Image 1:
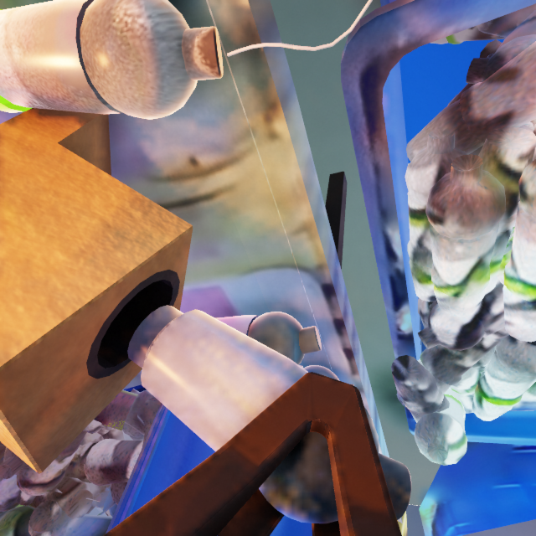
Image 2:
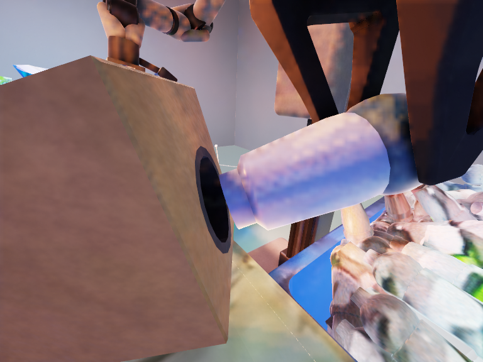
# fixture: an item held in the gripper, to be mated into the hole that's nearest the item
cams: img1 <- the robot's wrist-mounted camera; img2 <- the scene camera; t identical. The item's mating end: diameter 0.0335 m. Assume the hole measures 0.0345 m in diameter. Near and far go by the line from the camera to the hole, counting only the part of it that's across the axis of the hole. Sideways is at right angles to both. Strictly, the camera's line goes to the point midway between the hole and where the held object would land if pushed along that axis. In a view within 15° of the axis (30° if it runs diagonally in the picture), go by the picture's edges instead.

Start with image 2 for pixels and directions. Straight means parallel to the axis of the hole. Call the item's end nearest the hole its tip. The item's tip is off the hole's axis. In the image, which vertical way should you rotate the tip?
Up

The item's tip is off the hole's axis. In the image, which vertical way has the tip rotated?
Down

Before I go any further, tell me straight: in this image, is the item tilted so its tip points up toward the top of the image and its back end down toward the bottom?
No

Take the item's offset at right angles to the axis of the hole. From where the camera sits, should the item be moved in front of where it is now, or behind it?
behind

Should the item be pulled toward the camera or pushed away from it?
pushed

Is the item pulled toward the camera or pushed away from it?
pulled

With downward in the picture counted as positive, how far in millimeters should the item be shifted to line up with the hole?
-2 mm

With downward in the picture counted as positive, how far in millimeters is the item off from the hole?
+2 mm

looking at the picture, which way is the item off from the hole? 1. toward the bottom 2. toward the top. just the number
1

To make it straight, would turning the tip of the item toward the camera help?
No

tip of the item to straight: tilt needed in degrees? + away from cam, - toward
+5°
